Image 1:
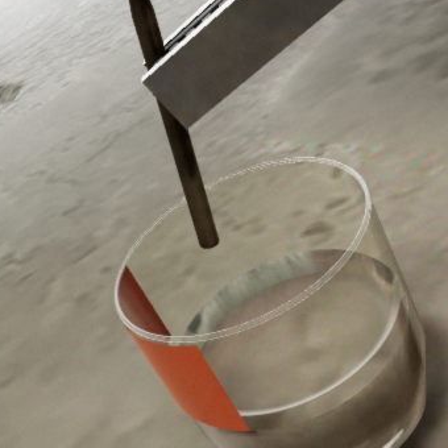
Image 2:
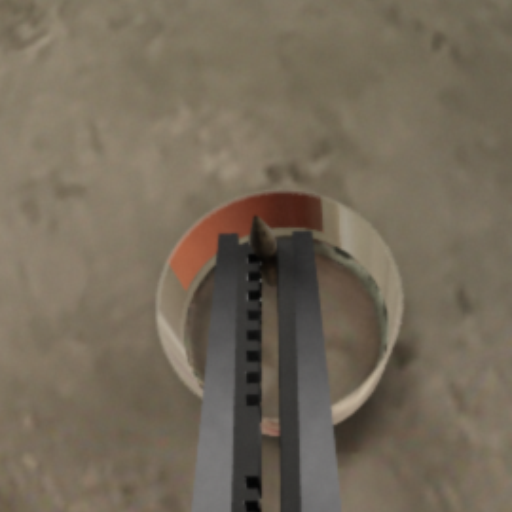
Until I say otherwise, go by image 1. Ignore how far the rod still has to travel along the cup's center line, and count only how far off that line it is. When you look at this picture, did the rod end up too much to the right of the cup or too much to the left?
left

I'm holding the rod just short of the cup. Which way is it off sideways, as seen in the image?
Left.

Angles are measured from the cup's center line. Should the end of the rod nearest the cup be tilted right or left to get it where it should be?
right

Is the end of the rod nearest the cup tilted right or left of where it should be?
left

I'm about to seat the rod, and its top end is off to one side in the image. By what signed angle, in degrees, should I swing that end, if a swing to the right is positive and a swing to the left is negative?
-12°
